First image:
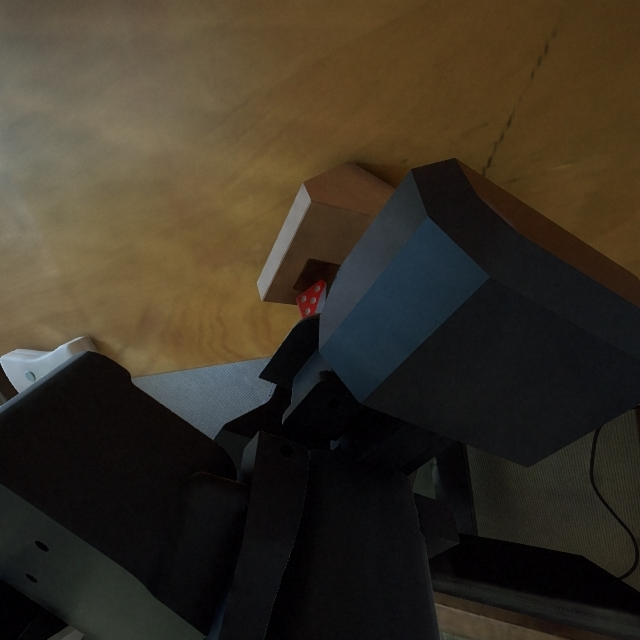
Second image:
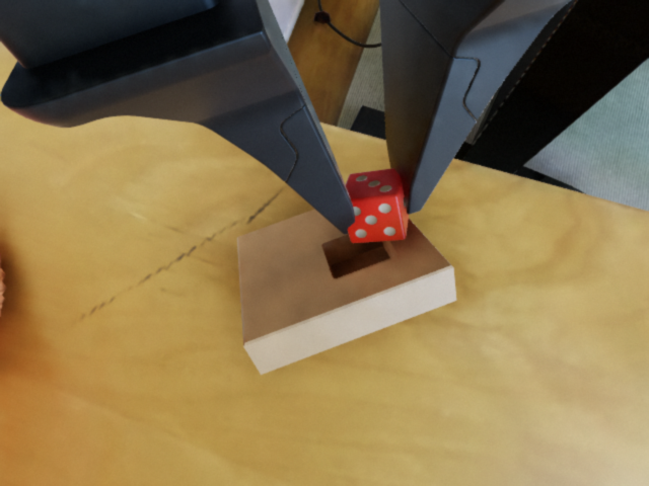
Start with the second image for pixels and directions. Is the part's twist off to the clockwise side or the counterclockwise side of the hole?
clockwise

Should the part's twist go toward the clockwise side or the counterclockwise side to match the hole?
counterclockwise

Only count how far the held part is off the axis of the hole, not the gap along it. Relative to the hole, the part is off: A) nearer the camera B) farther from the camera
B

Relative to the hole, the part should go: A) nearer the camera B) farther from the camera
A

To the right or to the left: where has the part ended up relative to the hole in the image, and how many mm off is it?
To the right, 8.1 mm

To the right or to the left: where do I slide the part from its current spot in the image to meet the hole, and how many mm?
To the left, 8.1 mm

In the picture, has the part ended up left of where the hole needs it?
No

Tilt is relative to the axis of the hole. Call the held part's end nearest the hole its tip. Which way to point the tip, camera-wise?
Toward the camera.

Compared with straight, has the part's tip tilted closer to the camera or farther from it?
Farther from the camera.
